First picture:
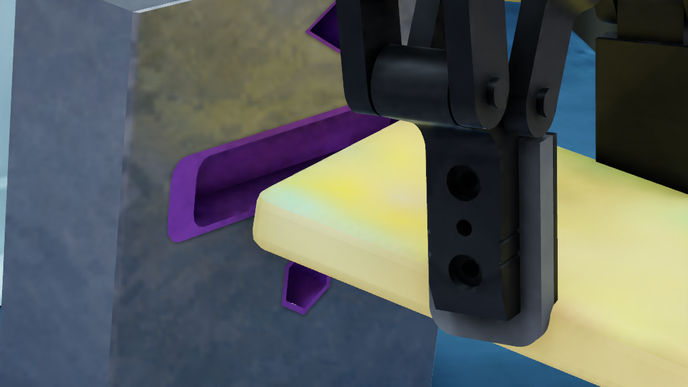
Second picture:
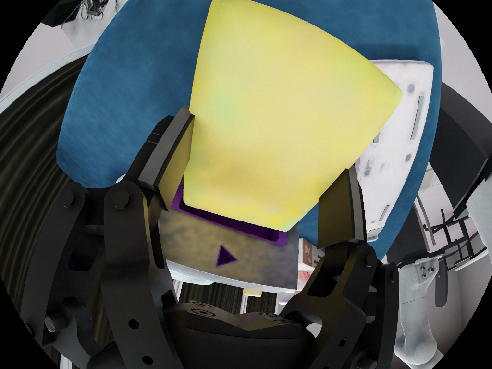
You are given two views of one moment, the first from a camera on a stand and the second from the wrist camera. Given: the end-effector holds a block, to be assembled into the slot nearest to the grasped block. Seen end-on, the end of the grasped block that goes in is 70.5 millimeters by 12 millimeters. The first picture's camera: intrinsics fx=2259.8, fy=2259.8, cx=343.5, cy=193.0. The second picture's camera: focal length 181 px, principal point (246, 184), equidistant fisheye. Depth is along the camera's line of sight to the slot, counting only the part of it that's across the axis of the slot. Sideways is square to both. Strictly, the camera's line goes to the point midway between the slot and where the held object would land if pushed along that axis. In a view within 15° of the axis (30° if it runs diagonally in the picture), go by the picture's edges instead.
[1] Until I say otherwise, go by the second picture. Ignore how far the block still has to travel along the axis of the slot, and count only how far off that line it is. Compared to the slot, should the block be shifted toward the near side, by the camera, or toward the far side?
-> Toward the near side, 0.9 mm.
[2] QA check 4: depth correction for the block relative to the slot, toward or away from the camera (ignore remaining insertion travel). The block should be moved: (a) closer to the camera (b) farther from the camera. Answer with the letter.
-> a
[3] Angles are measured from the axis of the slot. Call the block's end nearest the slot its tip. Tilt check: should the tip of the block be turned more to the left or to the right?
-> left
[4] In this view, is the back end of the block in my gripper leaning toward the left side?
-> Yes
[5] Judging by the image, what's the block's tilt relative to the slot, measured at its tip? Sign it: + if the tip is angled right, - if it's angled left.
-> 9°
